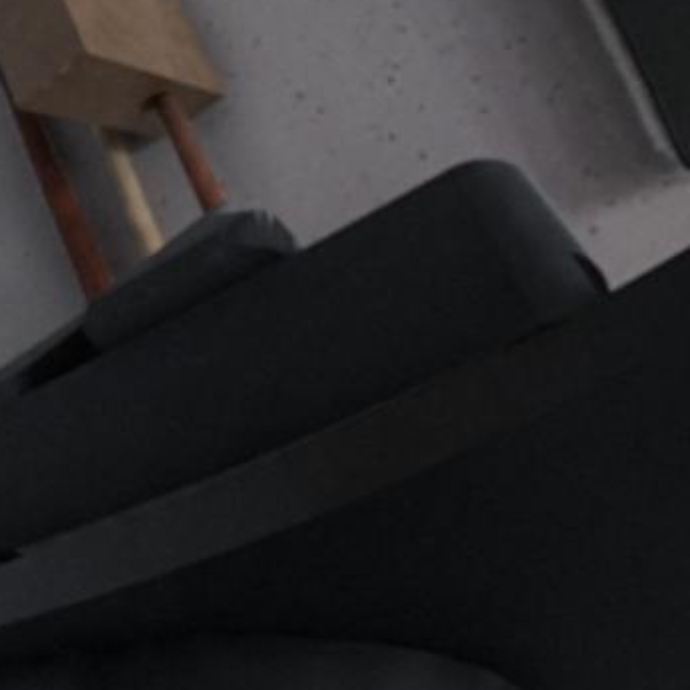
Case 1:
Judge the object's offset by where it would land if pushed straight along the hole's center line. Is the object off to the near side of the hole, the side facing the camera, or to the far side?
near
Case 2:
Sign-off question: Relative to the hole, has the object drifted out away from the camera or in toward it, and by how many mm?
In toward the camera, 1.7 mm
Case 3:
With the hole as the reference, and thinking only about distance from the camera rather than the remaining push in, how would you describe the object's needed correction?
Further from the camera
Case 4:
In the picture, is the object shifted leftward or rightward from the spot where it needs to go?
It's shifted rightward.
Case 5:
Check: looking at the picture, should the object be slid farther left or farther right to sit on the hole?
Farther left
